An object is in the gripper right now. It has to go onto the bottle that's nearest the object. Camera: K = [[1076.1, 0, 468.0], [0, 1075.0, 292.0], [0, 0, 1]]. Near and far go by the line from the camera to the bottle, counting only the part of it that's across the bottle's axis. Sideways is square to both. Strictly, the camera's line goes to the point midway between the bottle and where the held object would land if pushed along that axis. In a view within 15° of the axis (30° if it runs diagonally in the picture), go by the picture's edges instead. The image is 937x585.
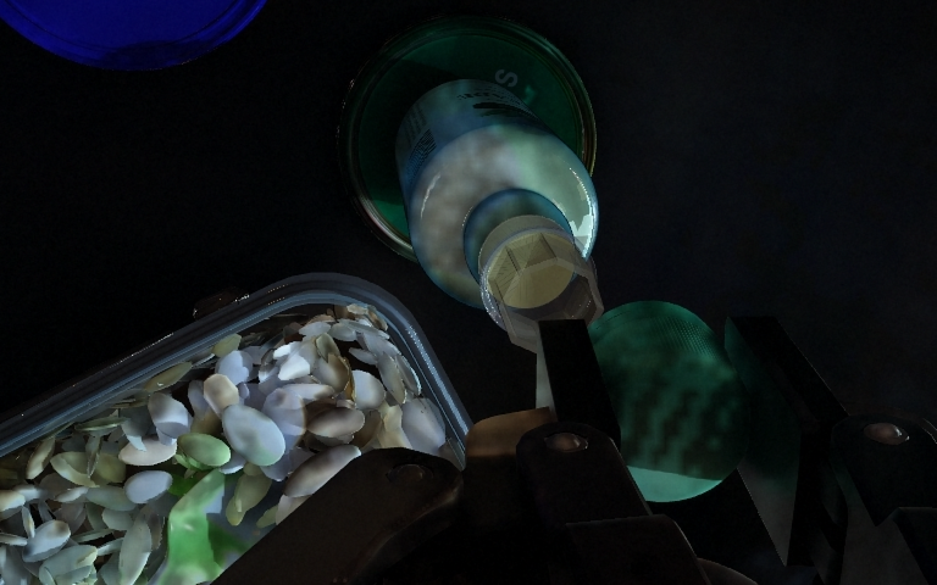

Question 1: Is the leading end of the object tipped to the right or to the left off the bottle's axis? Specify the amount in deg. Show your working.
Leading end at x=644, y=370
20 mm back along its center line: x=669, y=428
If it were straight, that would be at x=680, y=423
The difference has a component of 12.2 px to the left
At about 6.85 px/mm, that's 12.2 / 6.85 = 1.8 mm
Its back end leans asin(1.8 / 20) = 5° that way, so its leading end points to the right
=> right, 5°

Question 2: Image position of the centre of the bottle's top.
x=551, y=308

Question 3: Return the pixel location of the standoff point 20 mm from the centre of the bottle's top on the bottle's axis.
x=571, y=346

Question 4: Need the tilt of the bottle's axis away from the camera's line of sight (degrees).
22°

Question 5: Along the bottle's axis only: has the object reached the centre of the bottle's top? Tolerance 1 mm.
no

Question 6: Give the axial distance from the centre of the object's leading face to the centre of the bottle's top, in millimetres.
34.9 mm
